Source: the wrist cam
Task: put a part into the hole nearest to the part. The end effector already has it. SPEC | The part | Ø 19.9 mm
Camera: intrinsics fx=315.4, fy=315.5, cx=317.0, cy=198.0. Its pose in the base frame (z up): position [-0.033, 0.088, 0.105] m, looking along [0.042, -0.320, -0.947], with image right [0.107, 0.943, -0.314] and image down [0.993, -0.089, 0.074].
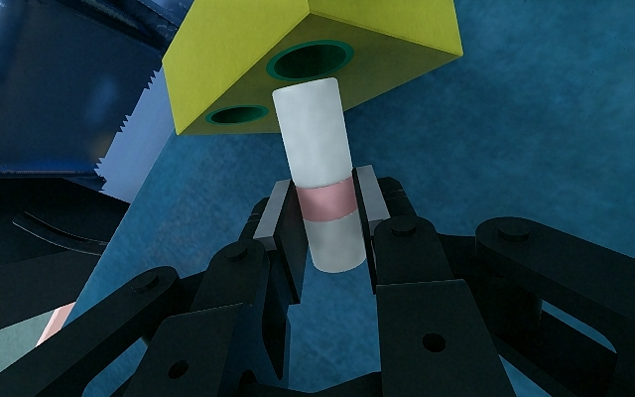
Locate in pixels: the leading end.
(303, 84)
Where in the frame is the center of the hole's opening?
(310, 63)
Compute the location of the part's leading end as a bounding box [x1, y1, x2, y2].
[271, 76, 336, 91]
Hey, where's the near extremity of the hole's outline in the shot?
(307, 46)
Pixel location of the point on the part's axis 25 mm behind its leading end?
(320, 164)
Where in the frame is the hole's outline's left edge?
(274, 70)
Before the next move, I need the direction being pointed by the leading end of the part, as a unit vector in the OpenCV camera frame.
[-0.20, -0.93, -0.31]
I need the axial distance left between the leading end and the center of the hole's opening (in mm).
5.7
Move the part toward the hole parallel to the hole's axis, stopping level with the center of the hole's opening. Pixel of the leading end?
(300, 65)
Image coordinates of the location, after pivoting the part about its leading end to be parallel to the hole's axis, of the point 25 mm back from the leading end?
(319, 166)
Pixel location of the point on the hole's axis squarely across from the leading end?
(313, 82)
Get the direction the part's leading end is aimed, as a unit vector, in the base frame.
[-0.96, -0.01, 0.29]
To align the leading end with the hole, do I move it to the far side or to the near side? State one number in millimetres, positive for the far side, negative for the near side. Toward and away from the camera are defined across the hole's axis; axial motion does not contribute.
-0.1
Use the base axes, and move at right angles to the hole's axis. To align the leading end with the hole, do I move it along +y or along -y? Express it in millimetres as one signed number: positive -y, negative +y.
-2.9
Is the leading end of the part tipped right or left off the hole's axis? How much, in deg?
1° left
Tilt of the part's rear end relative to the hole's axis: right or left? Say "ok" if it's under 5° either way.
ok
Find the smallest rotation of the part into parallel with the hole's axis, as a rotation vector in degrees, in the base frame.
[1, -17, 4]
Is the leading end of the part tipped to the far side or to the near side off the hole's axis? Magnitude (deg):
17° to the near side
